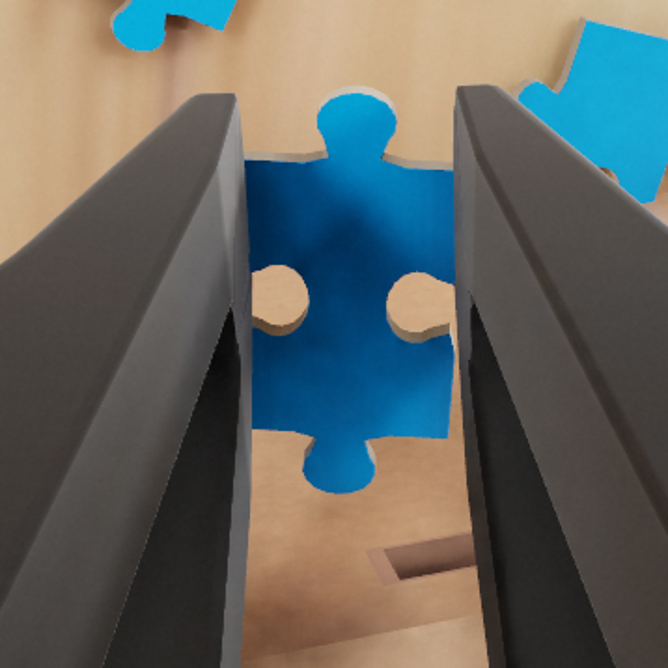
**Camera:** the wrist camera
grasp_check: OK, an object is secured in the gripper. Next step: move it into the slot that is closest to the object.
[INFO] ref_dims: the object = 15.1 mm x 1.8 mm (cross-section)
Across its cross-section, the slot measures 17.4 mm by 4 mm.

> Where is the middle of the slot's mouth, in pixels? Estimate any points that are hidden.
[504, 543]
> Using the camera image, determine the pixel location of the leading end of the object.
[338, 487]
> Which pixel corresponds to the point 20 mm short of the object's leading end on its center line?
[351, 231]
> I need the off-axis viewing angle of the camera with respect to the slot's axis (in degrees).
56°
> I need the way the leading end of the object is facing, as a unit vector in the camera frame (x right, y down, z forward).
[-0.06, 0.92, 0.39]
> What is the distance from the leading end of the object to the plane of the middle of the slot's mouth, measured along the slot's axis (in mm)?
4.9 mm
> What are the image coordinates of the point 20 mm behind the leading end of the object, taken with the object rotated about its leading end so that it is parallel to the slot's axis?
[334, 231]
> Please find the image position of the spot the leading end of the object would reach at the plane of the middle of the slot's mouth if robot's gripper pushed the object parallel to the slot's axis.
[339, 545]
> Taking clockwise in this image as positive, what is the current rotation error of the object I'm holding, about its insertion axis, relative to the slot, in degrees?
+18°
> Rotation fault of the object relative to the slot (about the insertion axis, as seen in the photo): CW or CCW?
CW
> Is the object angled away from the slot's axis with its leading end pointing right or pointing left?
Left
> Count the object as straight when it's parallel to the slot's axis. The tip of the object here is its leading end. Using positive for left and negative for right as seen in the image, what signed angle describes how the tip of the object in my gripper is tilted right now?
3°
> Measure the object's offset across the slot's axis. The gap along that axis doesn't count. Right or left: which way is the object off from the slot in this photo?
It's off to the left.
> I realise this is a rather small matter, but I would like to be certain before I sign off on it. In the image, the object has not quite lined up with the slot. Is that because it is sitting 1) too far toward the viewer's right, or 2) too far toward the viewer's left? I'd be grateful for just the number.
2
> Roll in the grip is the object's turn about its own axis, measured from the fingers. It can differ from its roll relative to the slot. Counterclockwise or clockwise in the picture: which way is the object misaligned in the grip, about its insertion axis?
clockwise
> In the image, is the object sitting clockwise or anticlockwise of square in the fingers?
clockwise
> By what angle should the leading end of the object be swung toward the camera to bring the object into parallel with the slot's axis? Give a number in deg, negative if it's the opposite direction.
0
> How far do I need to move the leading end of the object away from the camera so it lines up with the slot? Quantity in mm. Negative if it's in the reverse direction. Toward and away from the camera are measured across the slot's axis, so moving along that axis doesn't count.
0.5
